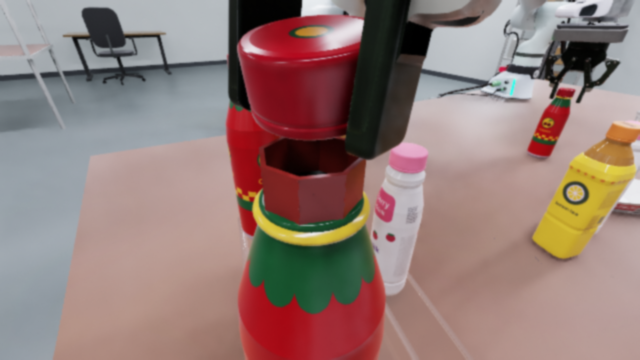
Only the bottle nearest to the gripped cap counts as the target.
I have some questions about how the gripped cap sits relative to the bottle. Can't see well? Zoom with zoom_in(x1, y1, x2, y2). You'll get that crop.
zoom_in(180, 0, 420, 240)
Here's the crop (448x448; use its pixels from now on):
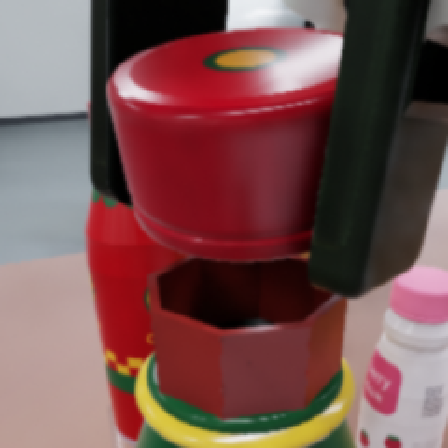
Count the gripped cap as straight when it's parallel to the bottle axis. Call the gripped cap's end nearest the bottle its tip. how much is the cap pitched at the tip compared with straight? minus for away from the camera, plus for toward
-11°
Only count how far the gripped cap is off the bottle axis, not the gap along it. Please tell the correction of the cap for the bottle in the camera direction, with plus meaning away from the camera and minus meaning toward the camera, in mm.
-6.6 mm
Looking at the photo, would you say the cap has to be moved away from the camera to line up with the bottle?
No
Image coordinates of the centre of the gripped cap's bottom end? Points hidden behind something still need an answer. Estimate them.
(256, 196)
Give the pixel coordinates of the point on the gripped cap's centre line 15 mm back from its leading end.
(247, 91)
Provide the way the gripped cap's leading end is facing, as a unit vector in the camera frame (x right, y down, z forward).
[0.07, 0.74, 0.67]
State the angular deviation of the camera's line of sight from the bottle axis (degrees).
65°
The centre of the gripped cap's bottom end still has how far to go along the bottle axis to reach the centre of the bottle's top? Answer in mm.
11.2 mm
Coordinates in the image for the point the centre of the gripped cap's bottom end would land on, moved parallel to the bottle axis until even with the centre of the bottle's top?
(256, 266)
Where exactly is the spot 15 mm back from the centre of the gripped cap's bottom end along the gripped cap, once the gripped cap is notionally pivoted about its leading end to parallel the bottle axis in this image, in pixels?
(257, 86)
